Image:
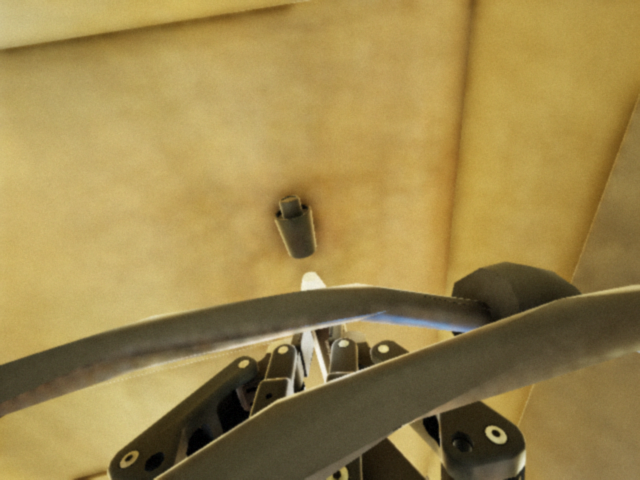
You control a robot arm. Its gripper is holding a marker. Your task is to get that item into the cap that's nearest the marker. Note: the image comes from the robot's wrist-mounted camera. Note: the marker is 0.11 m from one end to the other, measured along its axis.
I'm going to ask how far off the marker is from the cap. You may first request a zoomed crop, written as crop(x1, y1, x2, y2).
crop(240, 220, 340, 320)
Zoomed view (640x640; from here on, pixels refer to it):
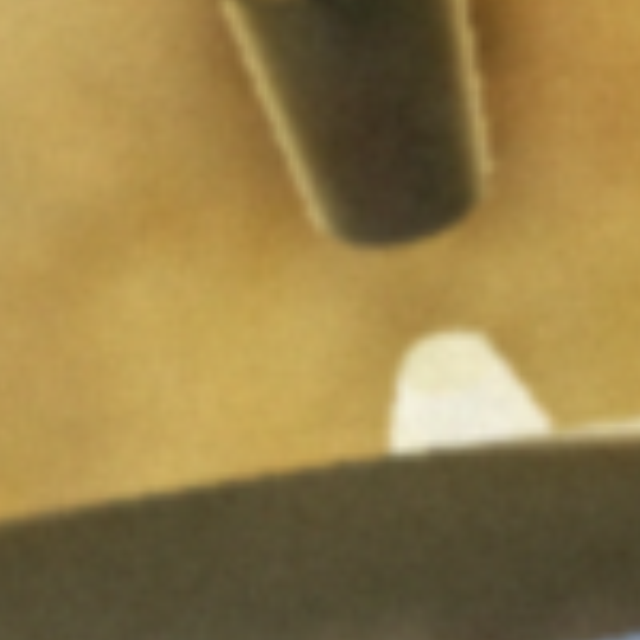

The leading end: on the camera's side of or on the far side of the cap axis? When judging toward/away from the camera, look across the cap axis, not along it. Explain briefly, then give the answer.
Leading end at (447, 363), cap at (401, 195)
Gap along the axis ≈ 12.0 mm
Pushed straight in, it lands at (415, 247)
Its miss has a component of 53.4 px towards the camera
Scale that way ≈ 6.22 px/mm
Offset = 53.4 / 6.22 = 8.6 mm
=> Camera's side

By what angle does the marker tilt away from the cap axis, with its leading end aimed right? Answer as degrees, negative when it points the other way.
0

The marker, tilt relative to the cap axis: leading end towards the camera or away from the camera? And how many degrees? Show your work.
Leading end at (447, 363)
10 mm back along its center line: (469, 448)
If it were straight, that would be at (472, 454)
The difference has a component of 6.0 px away from the camera
At about 7.32 px/mm, that's 6.0 / 7.32 = 0.8 mm
Its back end leans asin(0.8 / 10) = 5° that way, so its leading end points towards the camera
=> 5 deg towards

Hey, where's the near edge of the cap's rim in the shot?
(413, 239)

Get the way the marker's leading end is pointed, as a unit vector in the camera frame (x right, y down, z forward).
[-0.17, -0.82, -0.55]
